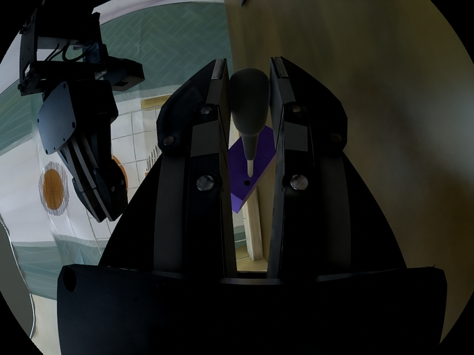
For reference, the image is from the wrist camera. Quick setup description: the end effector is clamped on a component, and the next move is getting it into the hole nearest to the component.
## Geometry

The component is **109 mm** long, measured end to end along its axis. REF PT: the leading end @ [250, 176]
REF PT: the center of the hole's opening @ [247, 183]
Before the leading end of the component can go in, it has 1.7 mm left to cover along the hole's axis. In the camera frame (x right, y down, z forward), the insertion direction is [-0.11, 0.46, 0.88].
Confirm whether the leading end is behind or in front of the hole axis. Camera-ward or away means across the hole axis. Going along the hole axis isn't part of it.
Behind
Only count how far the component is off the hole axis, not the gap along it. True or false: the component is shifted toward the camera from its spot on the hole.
False
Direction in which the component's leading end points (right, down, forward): [0.07, 0.44, 0.90]
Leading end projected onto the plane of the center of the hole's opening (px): [250, 177]
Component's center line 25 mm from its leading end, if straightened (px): [255, 162]
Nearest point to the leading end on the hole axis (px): [247, 182]
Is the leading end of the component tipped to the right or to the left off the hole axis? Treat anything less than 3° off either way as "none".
Right
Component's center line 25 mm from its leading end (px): [250, 162]
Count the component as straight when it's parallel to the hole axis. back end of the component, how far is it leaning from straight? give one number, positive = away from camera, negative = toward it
-5°
